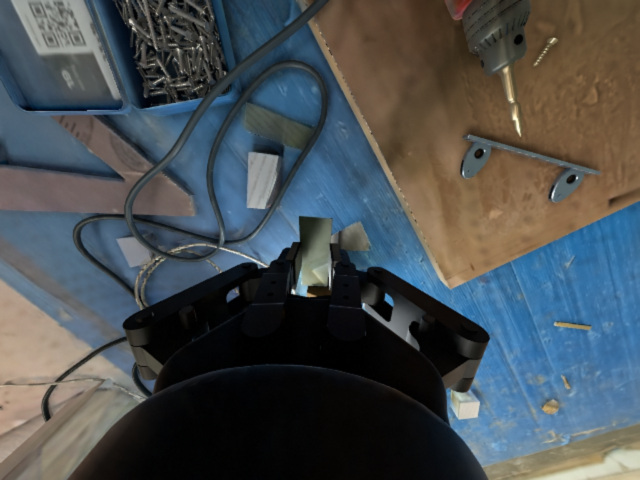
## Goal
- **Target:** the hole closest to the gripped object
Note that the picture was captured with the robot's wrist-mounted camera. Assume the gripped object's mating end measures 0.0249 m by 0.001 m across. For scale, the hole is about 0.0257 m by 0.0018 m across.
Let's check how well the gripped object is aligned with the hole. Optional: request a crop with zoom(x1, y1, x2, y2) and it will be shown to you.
zoom(260, 210, 370, 320)
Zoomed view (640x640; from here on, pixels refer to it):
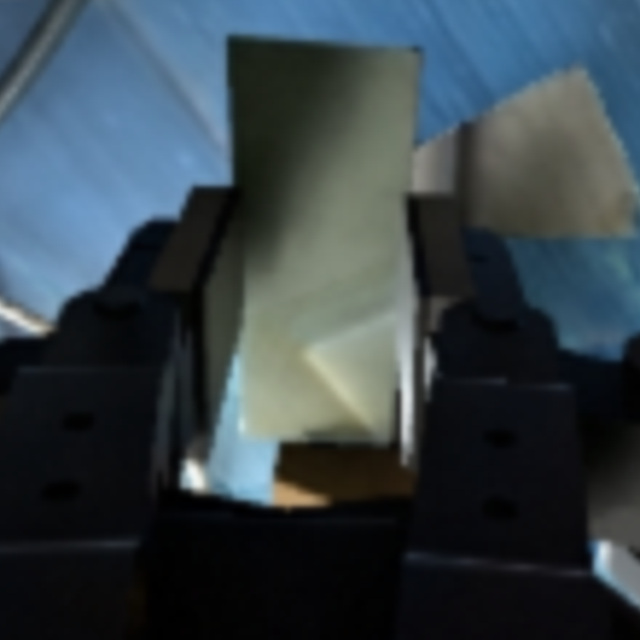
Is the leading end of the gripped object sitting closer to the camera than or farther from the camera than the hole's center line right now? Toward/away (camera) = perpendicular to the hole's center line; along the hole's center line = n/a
Closer
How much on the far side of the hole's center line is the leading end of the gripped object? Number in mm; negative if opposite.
-3.1
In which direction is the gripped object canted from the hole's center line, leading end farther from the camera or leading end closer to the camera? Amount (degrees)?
12° farther
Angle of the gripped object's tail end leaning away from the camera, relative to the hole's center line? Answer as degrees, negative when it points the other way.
-12
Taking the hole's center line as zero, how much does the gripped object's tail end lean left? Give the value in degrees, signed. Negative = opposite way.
-1
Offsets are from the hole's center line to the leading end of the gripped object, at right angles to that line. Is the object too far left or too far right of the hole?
left
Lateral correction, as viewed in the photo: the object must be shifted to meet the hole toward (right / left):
Right
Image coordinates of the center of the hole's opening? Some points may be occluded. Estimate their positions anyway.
[385, 445]
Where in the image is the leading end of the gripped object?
[316, 442]
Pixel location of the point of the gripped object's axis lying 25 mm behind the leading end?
[318, 319]
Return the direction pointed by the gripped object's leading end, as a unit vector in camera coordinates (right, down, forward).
[-0.03, 0.85, 0.52]
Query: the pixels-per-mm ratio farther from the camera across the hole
3.4
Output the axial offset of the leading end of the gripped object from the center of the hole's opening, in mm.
2.3
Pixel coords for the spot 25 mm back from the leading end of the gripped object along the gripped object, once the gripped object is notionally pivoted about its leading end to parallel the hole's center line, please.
[318, 301]
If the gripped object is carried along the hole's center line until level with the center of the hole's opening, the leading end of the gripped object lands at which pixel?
[315, 454]
